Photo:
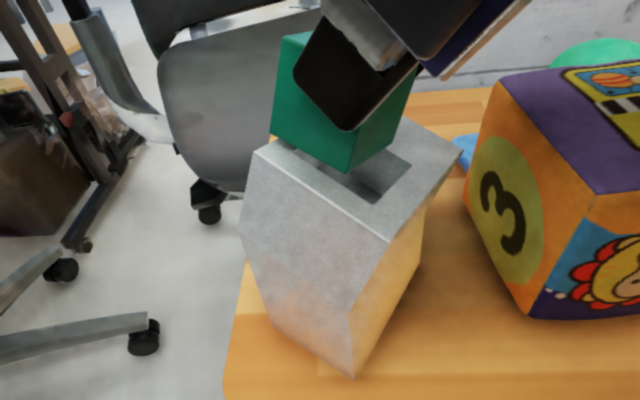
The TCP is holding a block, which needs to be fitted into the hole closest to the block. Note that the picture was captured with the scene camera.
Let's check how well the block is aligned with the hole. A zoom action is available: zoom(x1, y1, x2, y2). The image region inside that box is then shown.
zoom(150, 0, 490, 340)
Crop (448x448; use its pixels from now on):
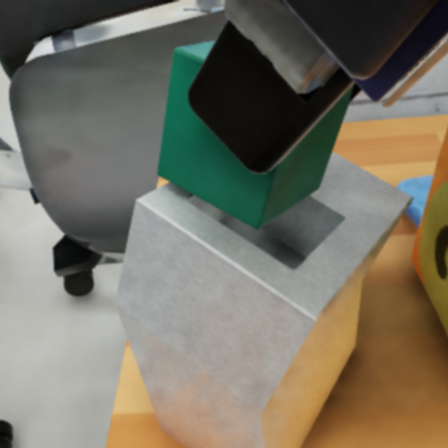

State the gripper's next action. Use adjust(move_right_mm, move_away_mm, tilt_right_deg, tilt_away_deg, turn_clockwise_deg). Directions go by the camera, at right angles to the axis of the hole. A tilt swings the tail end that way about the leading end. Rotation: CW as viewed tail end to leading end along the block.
adjust(9.1, -0.5, 6, -3, -3)
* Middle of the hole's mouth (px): (270, 209)
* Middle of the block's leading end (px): (240, 182)
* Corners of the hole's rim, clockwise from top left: (185, 200), (251, 160), (346, 217), (293, 271)
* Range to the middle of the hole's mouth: 13.0 cm
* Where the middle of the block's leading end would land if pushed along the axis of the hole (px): (236, 195)
